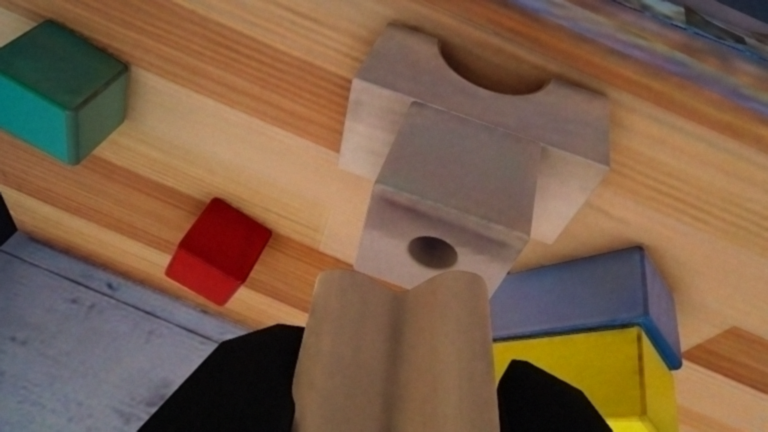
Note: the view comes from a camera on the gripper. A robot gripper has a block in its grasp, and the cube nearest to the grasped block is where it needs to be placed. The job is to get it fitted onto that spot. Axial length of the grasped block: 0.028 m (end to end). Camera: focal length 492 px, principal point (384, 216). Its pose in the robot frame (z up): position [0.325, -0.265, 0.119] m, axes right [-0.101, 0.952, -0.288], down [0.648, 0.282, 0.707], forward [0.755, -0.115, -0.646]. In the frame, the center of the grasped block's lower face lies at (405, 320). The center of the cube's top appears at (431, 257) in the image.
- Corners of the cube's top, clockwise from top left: (372, 183), (533, 240), (478, 317), (351, 270)
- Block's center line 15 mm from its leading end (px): (398, 418)
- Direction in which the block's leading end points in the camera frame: [0.09, -0.68, 0.72]
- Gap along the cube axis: 23.7 mm
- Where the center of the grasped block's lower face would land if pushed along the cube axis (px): (438, 210)
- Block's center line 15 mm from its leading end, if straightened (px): (375, 417)

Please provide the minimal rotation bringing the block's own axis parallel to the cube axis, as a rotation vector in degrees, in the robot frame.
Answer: [11, 5, 0]

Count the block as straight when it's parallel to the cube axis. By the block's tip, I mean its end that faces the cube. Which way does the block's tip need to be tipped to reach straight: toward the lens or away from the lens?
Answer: Toward the lens, by 6°.

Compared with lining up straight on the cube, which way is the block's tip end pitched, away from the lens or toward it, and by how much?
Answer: Away from the lens, 6°

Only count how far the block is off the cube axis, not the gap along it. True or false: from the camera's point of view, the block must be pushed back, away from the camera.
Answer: True

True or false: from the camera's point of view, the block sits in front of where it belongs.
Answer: True

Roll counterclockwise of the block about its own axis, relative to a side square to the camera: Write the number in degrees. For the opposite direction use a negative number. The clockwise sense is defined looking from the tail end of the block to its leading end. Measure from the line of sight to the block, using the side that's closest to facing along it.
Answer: 6

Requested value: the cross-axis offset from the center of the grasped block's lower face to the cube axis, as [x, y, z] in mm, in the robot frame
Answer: [14.0, 1.1, 0.0]

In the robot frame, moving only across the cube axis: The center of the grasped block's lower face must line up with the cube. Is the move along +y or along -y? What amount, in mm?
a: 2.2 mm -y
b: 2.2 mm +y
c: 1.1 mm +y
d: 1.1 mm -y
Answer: c

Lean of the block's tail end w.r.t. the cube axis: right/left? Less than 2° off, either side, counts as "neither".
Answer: Right

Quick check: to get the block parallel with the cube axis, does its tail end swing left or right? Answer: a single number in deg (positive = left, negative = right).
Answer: 11

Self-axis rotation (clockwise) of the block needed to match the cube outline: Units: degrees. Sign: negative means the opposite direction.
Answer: 17

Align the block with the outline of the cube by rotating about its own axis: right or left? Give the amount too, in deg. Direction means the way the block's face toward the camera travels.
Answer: Right, 17°
